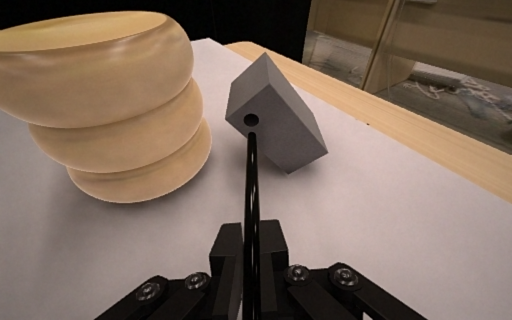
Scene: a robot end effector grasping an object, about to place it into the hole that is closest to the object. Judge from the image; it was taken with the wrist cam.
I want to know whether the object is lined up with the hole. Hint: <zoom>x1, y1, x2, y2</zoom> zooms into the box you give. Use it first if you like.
<zoom>220, 90, 320, 190</zoom>
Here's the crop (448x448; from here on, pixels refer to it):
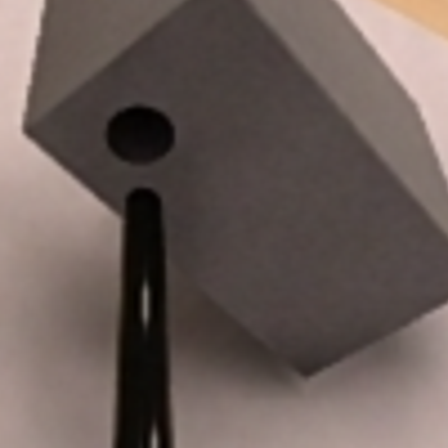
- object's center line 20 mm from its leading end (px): (143, 290)
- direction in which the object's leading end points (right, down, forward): [-0.02, -0.69, 0.72]
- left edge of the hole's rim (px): (104, 135)
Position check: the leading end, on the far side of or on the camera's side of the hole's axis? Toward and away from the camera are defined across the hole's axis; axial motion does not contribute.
far side
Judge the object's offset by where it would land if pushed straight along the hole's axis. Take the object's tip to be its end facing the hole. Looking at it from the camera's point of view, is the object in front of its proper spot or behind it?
behind
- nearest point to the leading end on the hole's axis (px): (139, 151)
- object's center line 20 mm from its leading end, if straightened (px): (141, 291)
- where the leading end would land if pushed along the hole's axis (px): (142, 178)
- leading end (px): (142, 194)
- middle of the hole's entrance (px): (140, 135)
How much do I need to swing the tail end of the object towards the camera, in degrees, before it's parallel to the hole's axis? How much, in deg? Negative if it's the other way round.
-1
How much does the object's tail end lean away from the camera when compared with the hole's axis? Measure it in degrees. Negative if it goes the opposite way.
-1
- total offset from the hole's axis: 7 mm
